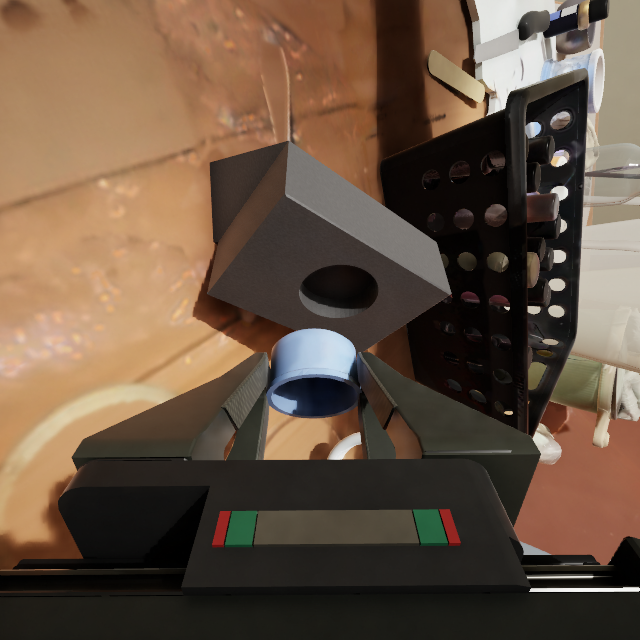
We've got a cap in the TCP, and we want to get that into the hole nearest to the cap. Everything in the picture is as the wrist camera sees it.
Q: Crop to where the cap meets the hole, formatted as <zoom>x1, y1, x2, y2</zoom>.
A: <zoom>190, 180, 420, 410</zoom>
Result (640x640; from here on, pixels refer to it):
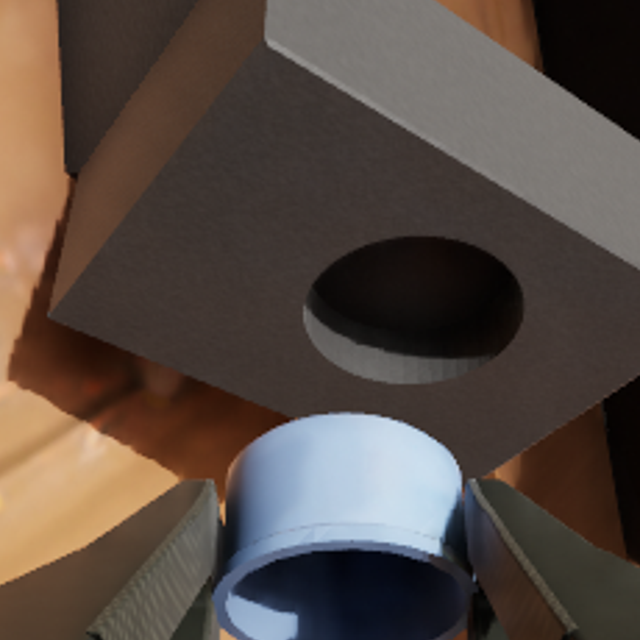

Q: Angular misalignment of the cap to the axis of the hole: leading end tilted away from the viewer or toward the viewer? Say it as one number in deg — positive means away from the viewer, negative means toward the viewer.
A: 0

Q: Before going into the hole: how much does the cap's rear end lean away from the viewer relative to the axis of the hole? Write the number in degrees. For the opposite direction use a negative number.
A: 0

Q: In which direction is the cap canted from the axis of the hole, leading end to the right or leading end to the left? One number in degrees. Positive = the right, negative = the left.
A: 0

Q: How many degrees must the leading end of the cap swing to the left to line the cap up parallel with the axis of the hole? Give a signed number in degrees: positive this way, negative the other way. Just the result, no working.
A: 0

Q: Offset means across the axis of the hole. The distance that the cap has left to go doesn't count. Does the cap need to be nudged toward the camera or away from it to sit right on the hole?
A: Away from it

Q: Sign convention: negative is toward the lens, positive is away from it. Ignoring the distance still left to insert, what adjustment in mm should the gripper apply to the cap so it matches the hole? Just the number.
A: 4.7
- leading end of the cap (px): (343, 474)
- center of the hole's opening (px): (413, 316)
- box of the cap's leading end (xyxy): [230, 406, 455, 532]
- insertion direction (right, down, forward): [-0.01, -0.80, 0.61]
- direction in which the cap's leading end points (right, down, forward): [-0.02, -0.79, 0.61]
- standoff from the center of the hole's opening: 32.7 mm
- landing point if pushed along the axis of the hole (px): (343, 298)
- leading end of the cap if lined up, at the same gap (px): (423, 490)
